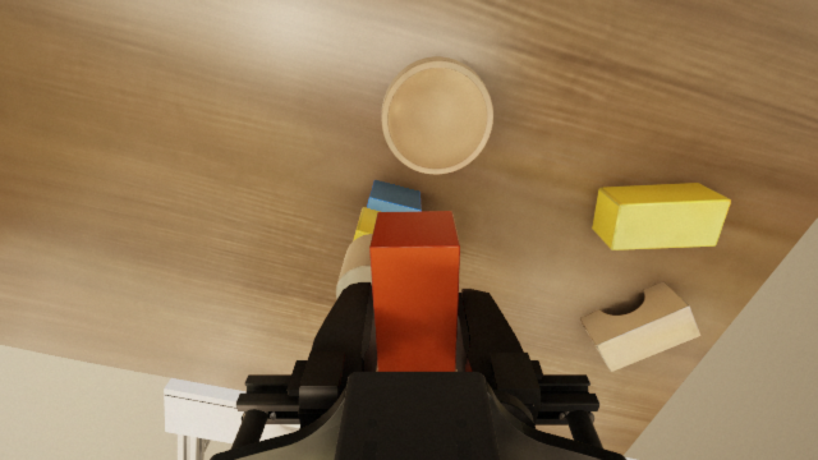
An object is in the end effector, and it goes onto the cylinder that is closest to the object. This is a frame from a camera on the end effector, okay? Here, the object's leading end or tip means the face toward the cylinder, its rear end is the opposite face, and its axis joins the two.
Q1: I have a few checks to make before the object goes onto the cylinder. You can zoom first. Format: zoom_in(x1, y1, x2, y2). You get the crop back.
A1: zoom_in(290, 120, 600, 430)
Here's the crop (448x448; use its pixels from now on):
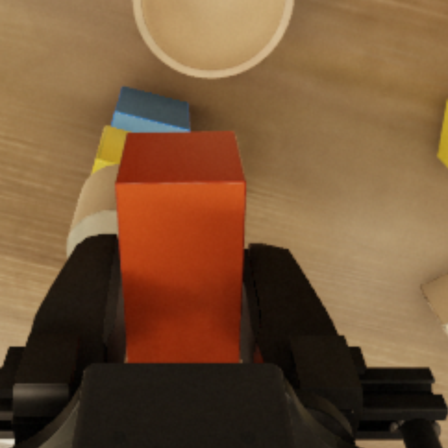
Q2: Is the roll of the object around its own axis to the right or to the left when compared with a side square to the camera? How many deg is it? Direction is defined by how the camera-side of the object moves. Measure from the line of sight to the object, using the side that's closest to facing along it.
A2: 1° right
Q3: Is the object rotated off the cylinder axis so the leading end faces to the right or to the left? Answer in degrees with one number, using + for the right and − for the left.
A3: 0
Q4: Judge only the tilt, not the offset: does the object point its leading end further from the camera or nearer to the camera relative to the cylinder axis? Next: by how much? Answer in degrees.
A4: 1° further
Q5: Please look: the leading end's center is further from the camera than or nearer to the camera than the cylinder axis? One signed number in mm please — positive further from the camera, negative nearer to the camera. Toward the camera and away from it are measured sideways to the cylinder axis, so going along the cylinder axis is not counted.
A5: -11.6
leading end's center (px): (181, 228)
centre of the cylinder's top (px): (115, 252)
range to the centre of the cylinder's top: 17.0 cm
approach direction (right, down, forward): [0.01, -0.45, 0.89]
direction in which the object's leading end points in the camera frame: [0.00, -0.42, 0.91]
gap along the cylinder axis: 1.6 mm
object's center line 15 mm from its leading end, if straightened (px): (182, 260)
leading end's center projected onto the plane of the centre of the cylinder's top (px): (181, 225)
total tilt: 1°
